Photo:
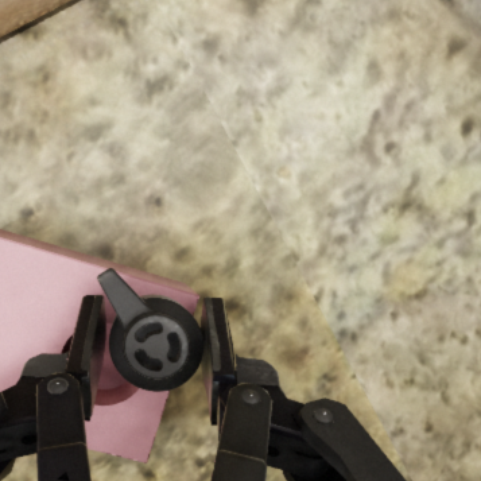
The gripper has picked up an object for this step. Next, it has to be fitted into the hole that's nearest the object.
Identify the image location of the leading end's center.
(154, 335)
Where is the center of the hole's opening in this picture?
(104, 364)
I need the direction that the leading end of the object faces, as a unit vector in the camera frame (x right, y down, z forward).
[-0.04, 0.02, 1.00]
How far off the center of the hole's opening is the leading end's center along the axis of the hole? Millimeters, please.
3 mm
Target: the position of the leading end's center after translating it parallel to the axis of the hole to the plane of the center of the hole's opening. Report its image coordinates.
(153, 333)
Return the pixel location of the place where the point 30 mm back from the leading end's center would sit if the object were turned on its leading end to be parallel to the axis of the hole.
(164, 358)
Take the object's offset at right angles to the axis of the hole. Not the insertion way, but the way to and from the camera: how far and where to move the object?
7 mm farther from the camera
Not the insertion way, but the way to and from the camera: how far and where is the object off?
7 mm too close to the camera
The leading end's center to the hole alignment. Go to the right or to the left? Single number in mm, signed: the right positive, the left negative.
-20
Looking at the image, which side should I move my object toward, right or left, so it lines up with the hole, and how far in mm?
Left, 20 mm
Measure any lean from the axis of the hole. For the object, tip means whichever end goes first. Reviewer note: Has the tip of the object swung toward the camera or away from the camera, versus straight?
The tip has swung 8° away from the camera.
